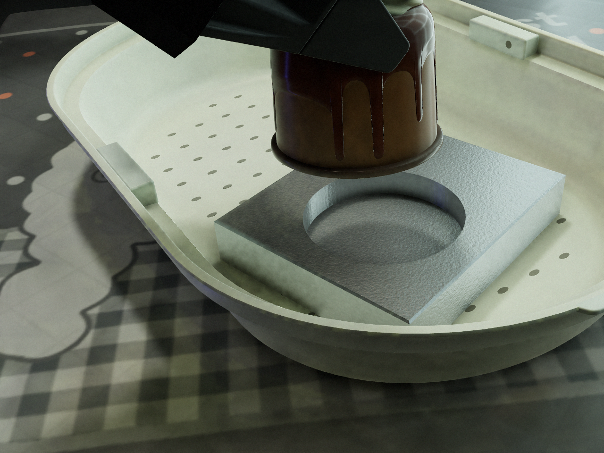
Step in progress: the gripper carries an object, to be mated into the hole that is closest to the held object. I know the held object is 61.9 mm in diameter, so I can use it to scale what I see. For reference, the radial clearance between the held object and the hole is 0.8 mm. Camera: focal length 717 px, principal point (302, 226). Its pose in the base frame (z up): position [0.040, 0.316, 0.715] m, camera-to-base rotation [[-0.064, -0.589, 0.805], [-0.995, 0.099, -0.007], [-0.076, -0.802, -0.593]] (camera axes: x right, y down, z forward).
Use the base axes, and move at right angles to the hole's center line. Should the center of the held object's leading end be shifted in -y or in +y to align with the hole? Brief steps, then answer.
Move right ≈ 9.5 mm, along [-0.13, -0.99, 0.00]
Move away from the camera ≈ 3.4 mm, along [0.99, -0.13, 0.00]
y: 9.5 × -0.99 + 3.4 × -0.13 = -9.8 mm
Answer: -y
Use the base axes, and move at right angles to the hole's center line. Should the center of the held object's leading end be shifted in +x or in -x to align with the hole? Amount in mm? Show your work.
Move right ≈ 9.5 mm, along [-0.13, -0.99, 0.00]
Move away from the camera ≈ 3.4 mm, along [0.99, -0.13, 0.00]
x: 9.5 × -0.13 + 3.4 × 0.99 = 2.1 mm
Answer: 2.1 mm +x
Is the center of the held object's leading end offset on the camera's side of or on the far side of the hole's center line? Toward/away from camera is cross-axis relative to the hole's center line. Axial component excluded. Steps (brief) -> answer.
Bottom at (356, 143), hole at (383, 213)
Gap along the axis ≈ 34.6 mm
Pushed straight in, it lands at (359, 219)
Its miss has a component of 5.1 px towards the camera
Scale that way ≈ 1.48 px/mm
Offset = 5.1 / 1.48 = 3.4 mm
Answer: camera's side
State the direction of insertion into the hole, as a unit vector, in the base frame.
[0.00, 0.00, -1.00]
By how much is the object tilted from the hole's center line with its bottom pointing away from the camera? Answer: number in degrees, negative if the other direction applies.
-7
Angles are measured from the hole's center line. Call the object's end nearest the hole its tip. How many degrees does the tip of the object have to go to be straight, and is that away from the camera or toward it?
7°, away from the camera
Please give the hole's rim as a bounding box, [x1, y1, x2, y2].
[303, 170, 465, 264]
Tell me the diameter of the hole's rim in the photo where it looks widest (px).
163
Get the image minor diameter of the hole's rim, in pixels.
93
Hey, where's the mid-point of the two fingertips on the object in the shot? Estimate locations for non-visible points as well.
(366, 42)
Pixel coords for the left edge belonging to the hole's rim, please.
(302, 215)
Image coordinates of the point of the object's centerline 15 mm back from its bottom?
(354, 104)
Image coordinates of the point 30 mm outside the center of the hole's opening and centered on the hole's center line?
(382, 148)
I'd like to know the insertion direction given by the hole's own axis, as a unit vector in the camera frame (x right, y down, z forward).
[0.08, 0.80, 0.59]
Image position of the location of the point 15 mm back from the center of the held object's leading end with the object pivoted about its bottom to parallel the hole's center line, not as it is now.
(355, 106)
